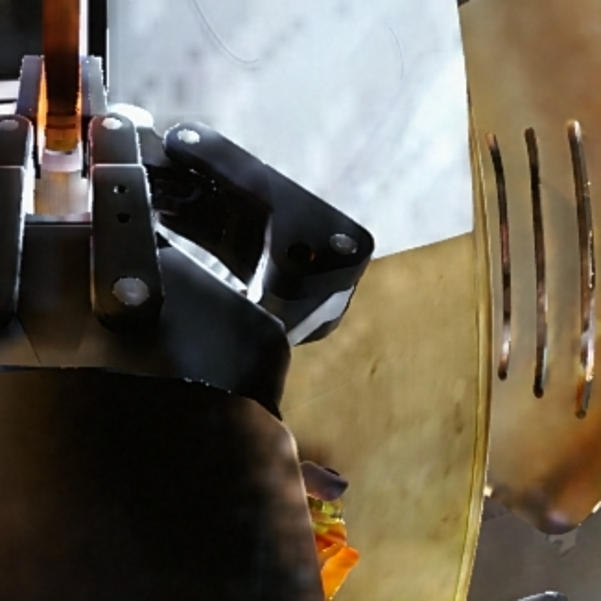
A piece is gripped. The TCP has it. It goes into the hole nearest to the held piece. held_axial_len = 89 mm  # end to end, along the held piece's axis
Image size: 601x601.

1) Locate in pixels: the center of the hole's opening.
x=62, y=148

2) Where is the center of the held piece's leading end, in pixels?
x=61, y=148

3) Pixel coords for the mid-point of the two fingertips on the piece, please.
x=61, y=84

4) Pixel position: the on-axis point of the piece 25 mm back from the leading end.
x=61, y=82

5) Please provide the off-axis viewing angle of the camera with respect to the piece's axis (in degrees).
58

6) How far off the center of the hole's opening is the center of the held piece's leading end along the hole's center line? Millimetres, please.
2 mm

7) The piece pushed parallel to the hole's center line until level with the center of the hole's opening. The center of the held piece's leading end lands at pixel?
x=61, y=154

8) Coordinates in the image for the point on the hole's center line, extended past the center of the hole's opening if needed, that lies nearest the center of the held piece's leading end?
x=62, y=143

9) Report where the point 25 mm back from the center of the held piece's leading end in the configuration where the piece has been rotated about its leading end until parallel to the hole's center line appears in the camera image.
x=60, y=86

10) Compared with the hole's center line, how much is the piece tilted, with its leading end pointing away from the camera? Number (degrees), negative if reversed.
-6

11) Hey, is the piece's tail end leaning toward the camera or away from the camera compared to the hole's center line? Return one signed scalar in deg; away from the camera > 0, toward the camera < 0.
+6

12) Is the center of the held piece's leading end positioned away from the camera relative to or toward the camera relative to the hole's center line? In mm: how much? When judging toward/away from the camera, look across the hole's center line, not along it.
3 mm toward

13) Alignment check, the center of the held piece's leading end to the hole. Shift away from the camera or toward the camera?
away

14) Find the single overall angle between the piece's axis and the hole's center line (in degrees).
6
